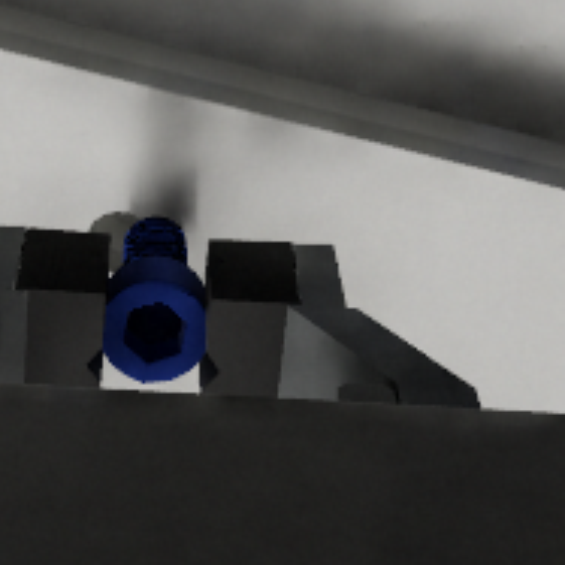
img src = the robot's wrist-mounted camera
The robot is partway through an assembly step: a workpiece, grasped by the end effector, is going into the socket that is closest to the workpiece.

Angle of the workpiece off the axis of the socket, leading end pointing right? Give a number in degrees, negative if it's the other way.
-5

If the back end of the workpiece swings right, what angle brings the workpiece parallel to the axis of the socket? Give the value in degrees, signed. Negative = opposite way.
-5

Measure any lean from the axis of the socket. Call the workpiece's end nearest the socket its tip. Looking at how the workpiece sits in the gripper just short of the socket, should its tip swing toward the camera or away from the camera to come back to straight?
Its tip should swing 11° toward the camera.

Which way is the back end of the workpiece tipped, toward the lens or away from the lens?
Toward the lens

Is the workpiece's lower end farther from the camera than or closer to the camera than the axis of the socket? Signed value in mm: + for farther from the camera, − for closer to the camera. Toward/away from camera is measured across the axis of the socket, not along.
-2.8

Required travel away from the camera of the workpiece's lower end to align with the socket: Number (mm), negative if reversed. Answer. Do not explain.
2.8

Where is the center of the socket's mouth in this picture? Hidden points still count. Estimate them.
(121,243)

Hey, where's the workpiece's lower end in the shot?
(155,244)

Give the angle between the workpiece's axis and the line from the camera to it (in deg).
20°

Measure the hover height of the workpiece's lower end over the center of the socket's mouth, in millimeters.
2.5 mm

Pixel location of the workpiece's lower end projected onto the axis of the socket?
(118,252)

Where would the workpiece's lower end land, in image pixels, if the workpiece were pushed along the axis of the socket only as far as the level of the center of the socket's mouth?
(158,235)
